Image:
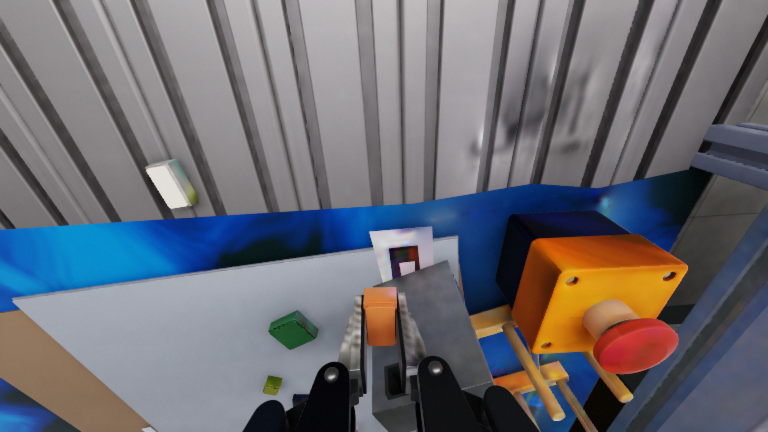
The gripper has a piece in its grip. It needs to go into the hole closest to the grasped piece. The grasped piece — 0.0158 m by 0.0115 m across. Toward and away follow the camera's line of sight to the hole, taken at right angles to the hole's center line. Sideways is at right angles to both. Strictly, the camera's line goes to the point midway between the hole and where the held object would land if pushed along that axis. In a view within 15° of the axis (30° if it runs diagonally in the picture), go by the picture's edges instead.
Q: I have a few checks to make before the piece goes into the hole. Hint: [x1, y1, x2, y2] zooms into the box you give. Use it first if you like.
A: [300, 272, 460, 432]
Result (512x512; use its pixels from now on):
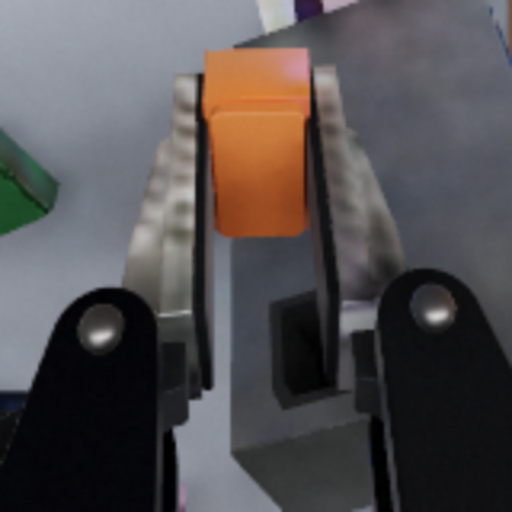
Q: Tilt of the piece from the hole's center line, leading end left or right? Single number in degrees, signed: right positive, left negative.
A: -19
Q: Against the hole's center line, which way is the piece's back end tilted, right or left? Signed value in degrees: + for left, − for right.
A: -19
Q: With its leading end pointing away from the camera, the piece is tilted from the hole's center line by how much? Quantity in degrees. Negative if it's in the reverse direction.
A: 14
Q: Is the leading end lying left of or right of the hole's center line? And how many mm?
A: right, 2 mm
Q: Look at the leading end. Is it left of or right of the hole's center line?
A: right
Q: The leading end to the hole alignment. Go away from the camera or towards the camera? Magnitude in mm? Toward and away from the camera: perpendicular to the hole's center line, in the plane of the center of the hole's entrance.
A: 0 mm
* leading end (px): (261, 209)
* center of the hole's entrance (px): (333, 337)
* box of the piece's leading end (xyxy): [214, 178, 309, 242]
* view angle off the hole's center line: 35°
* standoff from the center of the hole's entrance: 37 mm
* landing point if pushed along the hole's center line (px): (342, 326)
